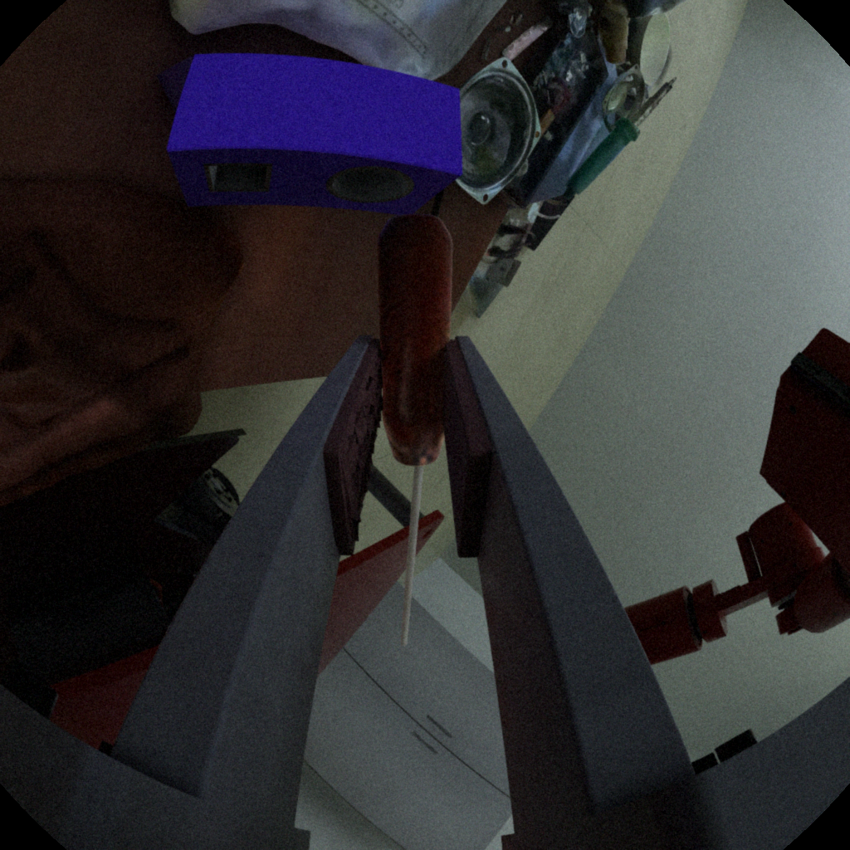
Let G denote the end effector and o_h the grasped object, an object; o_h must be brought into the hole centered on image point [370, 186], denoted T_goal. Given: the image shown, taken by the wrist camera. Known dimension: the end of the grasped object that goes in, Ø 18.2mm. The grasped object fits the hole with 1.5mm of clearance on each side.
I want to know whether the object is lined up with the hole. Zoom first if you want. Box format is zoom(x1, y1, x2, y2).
zoom(230, 60, 670, 500)
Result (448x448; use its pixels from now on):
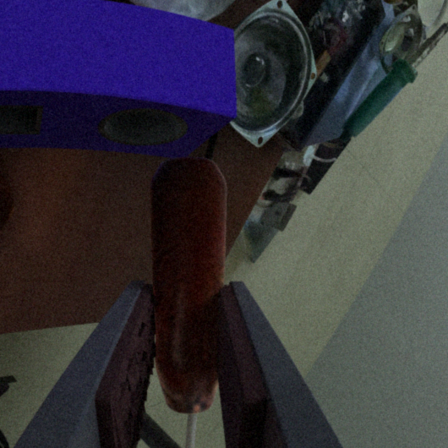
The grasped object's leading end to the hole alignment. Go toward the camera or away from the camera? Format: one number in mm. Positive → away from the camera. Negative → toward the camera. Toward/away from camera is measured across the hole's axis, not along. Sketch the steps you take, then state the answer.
Leading end at (188, 159), hole at (142, 128)
Gap along the axis ≈ 15.6 mm
Pushed straight in, it lands at (189, 104)
Its miss has a component of 24.4 px toward the camera
Scale that way ≈ 1.65 px/mm
Offset = 24.4 / 1.65 = 14.8 mm
=> 14.8
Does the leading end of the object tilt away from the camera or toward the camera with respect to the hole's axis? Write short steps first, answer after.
If it were straight, the object would be seen about 69° from end-on
It's seen about 80° from end-on
Its tail end leans 80 - 69 = 11° away from the camera, so its leading end points toward the camera
=> toward
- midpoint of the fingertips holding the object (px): (186, 320)
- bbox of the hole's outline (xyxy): [104, 111, 180, 143]
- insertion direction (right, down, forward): [0.00, -0.99, -0.17]
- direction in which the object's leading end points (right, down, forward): [0.02, -0.93, -0.36]
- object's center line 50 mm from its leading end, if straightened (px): (188, 368)
